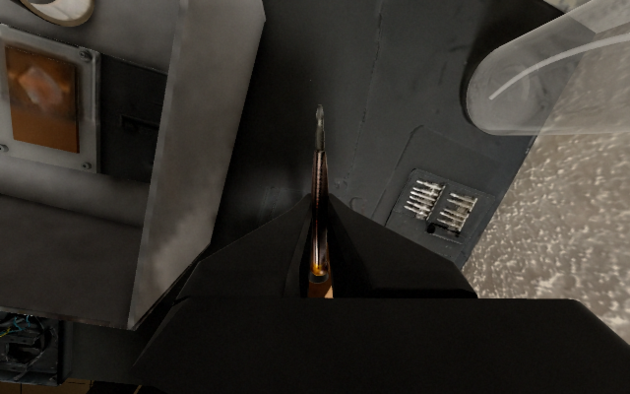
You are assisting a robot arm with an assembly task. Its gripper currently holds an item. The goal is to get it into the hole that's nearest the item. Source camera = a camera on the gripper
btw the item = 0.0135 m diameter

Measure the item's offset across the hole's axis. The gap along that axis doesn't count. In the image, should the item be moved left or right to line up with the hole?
Left
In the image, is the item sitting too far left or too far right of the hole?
Right
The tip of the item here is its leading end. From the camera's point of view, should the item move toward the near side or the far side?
Toward the near side.
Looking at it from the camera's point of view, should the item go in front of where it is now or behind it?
front
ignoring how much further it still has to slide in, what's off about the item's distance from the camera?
it's too far
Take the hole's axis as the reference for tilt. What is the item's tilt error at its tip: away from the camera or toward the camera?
The tip is off by 19° away from the camera.
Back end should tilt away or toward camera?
away
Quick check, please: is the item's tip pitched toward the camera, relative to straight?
No
